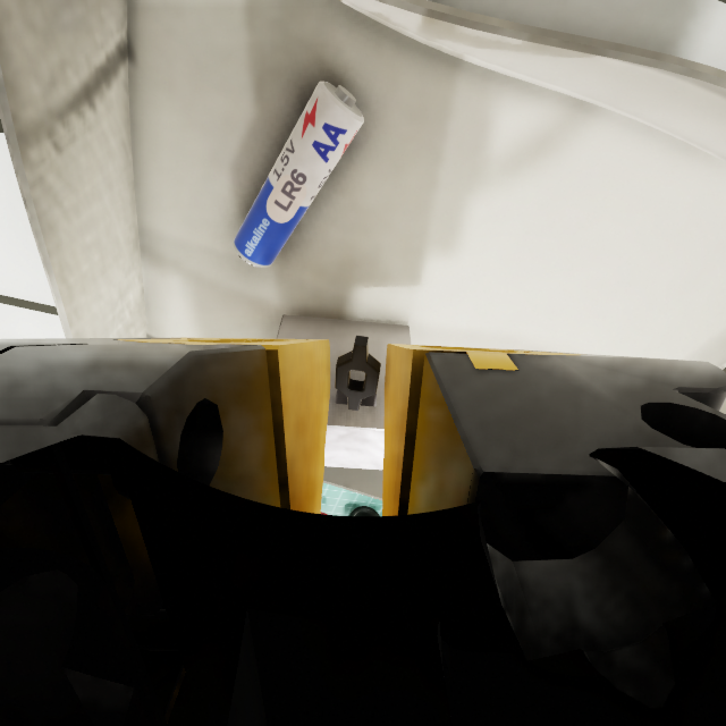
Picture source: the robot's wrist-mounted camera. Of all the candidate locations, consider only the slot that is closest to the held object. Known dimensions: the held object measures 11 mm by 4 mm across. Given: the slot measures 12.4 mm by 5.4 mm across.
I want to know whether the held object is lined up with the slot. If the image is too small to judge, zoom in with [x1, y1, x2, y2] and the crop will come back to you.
[270, 330, 440, 500]
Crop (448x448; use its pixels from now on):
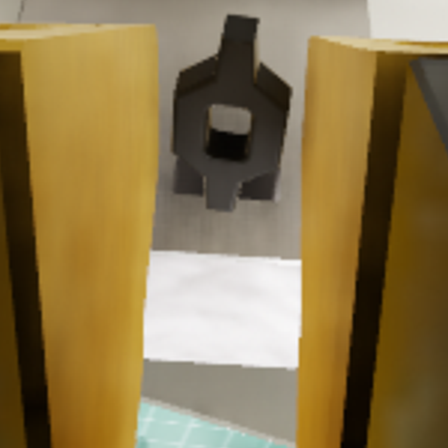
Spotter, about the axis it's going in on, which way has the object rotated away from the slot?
Clockwise
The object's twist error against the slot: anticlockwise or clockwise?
The twist error is clockwise.
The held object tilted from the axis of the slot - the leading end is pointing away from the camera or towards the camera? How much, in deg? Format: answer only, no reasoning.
0 deg
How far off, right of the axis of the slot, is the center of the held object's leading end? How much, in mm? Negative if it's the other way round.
-0.3
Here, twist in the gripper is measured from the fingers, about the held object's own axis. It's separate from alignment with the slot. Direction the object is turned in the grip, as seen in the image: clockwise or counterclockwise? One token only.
clockwise
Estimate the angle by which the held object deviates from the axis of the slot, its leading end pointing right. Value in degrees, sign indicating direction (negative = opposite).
+1
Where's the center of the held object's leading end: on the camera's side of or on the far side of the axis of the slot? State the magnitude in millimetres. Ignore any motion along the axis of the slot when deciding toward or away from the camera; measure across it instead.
Camera's side, 7.1 mm
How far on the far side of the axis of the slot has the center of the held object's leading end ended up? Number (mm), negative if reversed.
-7.1
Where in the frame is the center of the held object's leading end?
(221, 198)
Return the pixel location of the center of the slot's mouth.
(227, 179)
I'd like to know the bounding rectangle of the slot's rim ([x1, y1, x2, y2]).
[171, 157, 281, 201]
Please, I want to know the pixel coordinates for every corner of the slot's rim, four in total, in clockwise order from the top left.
(174, 157), (280, 165), (281, 201), (171, 193)
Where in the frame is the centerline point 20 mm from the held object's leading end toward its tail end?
(237, 60)
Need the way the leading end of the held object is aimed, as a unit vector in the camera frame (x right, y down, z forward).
[-0.09, 0.72, 0.69]
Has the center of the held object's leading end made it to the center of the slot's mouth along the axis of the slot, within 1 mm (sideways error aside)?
No
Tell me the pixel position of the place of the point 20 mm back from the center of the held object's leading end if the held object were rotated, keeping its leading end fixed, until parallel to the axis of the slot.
(240, 61)
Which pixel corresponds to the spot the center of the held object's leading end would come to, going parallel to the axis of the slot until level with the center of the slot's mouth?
(217, 228)
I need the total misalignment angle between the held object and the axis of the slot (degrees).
1 deg
